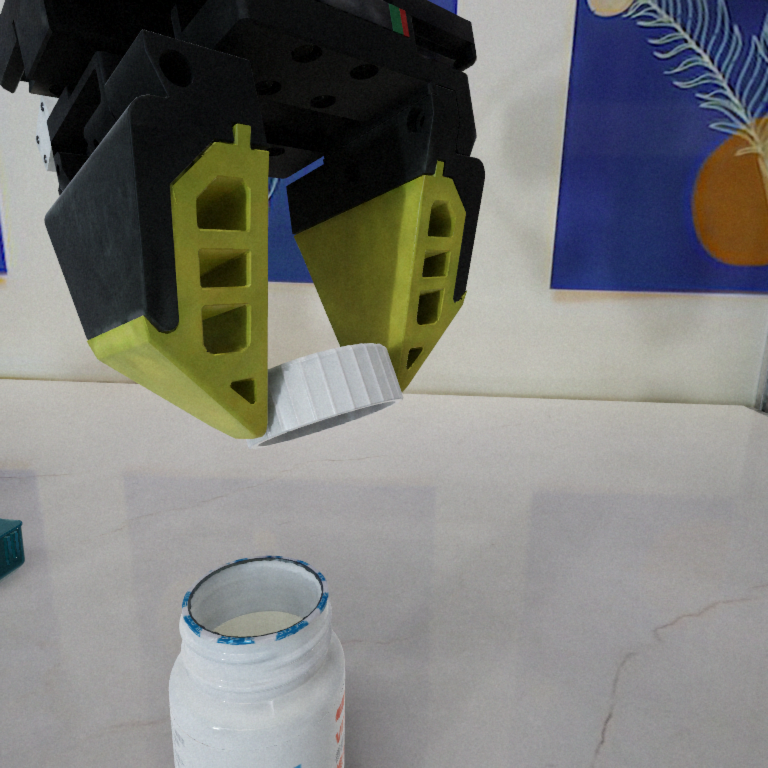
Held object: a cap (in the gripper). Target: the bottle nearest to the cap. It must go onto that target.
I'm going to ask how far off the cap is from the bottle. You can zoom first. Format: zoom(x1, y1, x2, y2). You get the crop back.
zoom(80, 300, 510, 730)
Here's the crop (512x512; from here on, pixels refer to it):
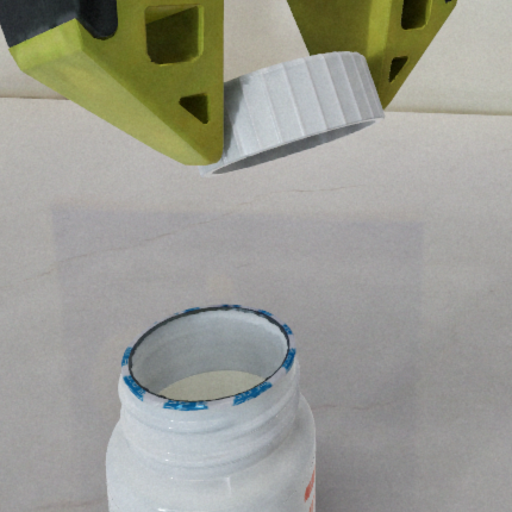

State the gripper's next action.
Tilt the cap's back end 16° right and 23° toward the camera, pivoting on its bottom. Shift the cap 19 mm left and 14 mm toward the camera. Then push it straight on.

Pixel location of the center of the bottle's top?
[211, 348]

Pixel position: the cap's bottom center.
[295, 148]

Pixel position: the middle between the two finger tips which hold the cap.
[292, 151]

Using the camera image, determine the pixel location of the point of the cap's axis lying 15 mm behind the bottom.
[275, 84]

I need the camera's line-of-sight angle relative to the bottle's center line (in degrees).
56°

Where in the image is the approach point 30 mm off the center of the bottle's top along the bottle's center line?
[206, 214]

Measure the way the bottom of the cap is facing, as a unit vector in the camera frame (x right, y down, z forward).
[0.31, 0.94, -0.11]

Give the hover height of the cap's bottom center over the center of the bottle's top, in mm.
39 mm

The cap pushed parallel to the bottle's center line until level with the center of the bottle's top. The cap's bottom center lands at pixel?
[296, 306]
